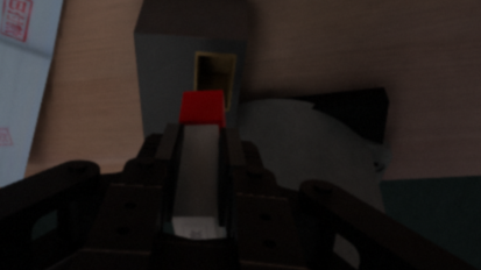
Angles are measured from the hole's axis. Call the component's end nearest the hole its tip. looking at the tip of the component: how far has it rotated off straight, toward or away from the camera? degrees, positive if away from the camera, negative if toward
+6°
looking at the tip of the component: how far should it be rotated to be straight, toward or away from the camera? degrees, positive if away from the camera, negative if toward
-6°
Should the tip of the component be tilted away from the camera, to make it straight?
No
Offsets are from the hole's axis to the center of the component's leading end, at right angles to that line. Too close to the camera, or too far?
Too close.
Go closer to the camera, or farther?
Farther.
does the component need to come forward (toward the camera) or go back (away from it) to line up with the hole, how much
back, 10.5 mm
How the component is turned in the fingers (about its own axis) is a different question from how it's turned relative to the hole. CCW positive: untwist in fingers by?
-9°
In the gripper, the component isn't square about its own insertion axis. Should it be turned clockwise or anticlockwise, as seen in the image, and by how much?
clockwise, 9°
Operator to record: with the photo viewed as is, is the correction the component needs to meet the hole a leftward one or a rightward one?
Rightward
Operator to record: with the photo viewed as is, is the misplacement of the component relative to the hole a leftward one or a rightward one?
Leftward
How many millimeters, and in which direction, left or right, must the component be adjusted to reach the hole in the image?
2.2 mm, right
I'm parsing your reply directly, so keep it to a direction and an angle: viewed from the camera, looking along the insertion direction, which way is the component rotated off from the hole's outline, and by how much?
counterclockwise 8°
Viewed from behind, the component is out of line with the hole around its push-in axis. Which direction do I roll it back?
Clockwise
